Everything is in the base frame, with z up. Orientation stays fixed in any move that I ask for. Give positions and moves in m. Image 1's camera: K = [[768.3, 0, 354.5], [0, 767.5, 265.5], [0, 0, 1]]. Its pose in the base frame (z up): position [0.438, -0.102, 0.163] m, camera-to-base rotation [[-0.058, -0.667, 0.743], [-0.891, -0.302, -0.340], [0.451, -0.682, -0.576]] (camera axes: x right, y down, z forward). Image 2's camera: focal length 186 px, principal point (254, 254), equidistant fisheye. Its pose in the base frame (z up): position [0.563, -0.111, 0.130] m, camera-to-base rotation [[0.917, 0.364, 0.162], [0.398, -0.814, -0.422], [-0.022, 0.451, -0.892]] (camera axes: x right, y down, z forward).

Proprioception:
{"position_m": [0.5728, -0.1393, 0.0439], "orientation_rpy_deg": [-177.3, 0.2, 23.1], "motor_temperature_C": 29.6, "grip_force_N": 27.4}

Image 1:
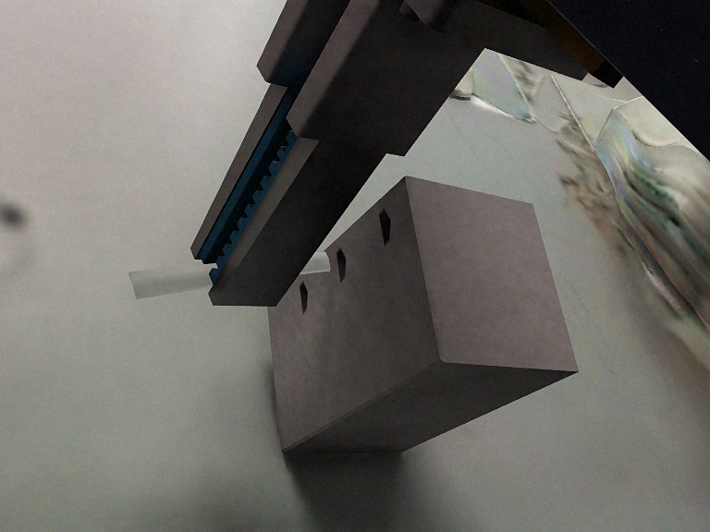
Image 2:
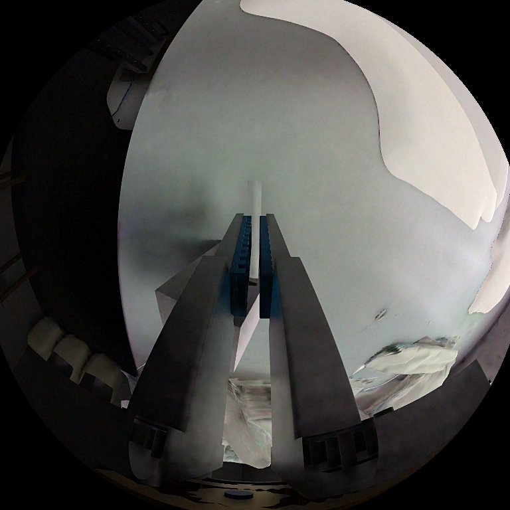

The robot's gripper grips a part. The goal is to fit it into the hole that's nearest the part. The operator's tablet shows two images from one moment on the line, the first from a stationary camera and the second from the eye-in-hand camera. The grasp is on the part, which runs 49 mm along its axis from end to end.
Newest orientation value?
[-177.3, 0.2, 23.1]
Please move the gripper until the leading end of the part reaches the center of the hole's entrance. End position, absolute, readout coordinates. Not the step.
[0.5715, -0.1424, 0.0455]
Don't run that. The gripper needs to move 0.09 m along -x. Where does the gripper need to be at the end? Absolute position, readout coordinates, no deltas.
[0.4828, -0.1393, 0.0439]
